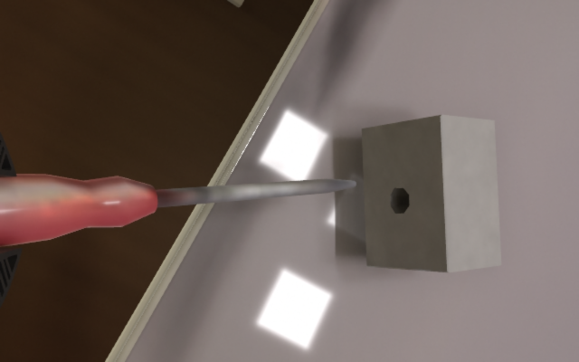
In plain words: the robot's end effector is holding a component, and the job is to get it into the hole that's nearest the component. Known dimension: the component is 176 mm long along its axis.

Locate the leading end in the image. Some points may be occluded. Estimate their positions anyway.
(354, 183)
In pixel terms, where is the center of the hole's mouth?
(399, 200)
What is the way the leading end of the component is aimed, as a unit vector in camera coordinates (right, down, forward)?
[0.77, -0.05, 0.63]
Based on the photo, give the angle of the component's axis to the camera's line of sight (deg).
45.0°
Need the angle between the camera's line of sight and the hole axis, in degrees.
41.8°
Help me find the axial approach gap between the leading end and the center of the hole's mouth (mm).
25 mm
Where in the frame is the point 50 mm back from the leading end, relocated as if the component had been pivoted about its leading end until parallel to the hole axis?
(260, 183)
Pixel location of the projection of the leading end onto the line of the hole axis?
(359, 201)
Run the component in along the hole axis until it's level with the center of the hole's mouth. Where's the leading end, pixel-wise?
(394, 183)
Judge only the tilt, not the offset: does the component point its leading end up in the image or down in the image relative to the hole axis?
Up
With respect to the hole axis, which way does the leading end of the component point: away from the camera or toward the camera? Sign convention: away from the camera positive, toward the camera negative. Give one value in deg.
+0.9
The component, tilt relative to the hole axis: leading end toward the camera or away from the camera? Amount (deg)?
Away, 0.9°
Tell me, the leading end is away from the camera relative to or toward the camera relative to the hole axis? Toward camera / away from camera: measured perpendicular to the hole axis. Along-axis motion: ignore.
Away
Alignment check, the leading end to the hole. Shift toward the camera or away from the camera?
Toward
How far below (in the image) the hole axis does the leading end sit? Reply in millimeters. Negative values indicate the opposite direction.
-8
